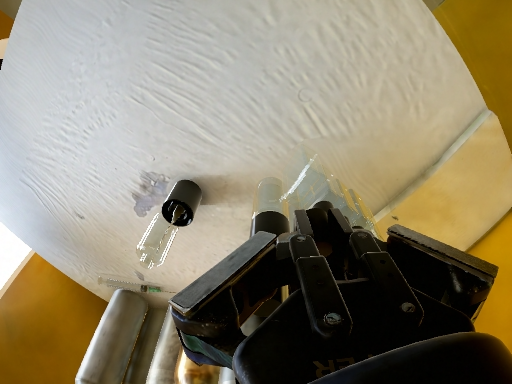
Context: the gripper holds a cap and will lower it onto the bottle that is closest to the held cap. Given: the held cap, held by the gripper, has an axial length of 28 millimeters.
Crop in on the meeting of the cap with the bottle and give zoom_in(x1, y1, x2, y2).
zoom_in(250, 170, 350, 270)
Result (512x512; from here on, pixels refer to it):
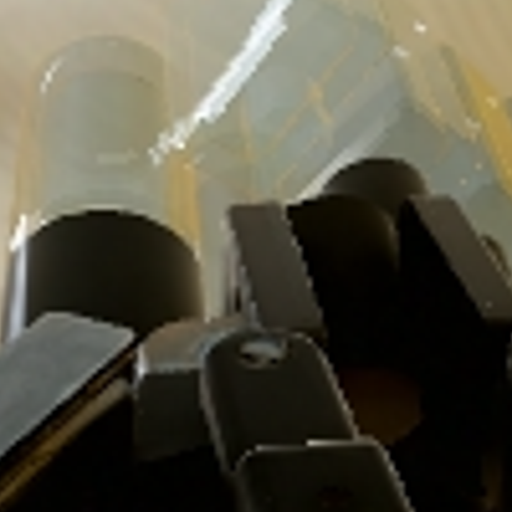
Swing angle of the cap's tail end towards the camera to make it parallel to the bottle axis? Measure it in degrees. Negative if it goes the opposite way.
12
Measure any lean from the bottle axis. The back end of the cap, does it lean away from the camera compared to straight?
Yes
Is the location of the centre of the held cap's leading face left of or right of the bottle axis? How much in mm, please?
2.0 mm right
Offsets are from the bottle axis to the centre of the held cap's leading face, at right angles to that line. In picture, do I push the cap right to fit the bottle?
No
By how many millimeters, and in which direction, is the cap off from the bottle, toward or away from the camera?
3.7 mm away from the camera
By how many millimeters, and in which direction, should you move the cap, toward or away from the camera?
3.7 mm toward the camera
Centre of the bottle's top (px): (289, 143)
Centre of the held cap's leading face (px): (324, 244)
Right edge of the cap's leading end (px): (394, 230)
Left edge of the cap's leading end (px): (254, 257)
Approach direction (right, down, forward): [0.05, -0.52, 0.85]
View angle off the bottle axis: 33°
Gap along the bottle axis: 20.3 mm
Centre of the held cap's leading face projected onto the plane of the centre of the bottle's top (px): (307, 160)
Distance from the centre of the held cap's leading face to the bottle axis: 4.2 mm
